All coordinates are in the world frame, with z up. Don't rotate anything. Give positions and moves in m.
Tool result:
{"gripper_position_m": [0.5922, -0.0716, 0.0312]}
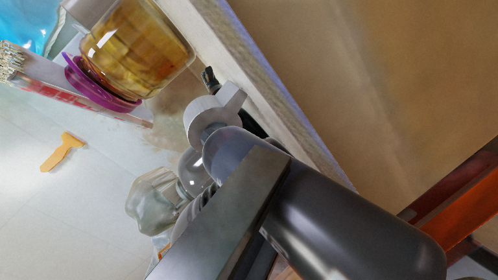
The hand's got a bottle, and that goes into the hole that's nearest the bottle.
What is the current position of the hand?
[0.5922, -0.0716, 0.0312]

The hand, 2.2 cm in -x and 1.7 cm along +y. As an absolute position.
[0.5702, -0.0546, 0.0312]
